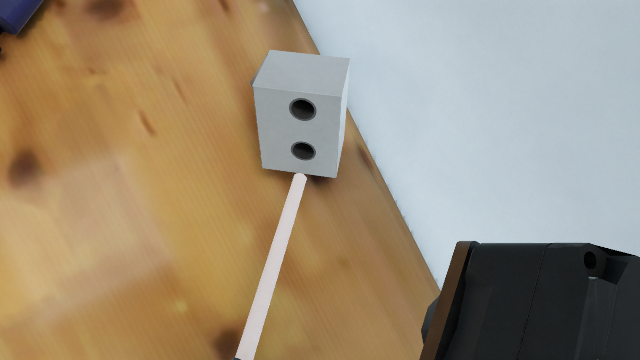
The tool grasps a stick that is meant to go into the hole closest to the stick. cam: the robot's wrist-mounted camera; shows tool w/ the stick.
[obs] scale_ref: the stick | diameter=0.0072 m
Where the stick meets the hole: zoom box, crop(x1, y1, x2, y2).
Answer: crop(260, 100, 390, 230)
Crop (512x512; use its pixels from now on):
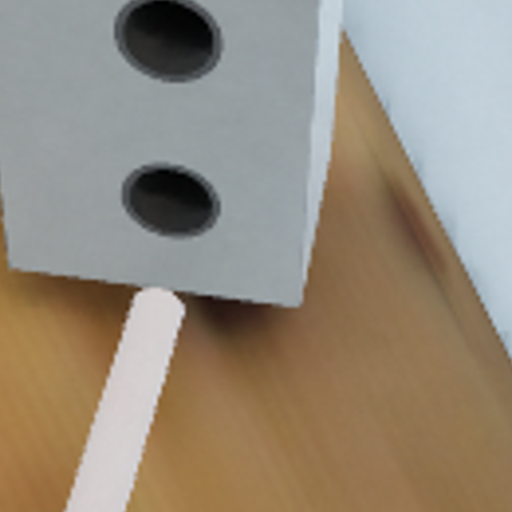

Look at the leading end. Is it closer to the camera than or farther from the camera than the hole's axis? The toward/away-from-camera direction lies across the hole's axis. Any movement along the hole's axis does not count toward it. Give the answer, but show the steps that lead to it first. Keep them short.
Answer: Leading end at [159, 303], hole at [170, 201]
Gap along the axis ≈ 27.6 mm
Pushed straight in, it lands at [195, 173]
Its miss has a component of 33.9 px closer to the camera
Scale that way ≈ 4.73 px/mm
Offset = 33.9 / 4.73 = 7.2 mm
So: Closer

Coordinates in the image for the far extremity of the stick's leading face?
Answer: [155, 318]

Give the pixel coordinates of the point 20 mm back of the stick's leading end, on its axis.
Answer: [124, 415]

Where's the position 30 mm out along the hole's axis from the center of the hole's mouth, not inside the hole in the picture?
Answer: [129, 342]

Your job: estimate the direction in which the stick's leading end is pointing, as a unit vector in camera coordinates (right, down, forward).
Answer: [0.20, -0.75, 0.64]

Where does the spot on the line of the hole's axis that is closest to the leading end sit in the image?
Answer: [133, 330]
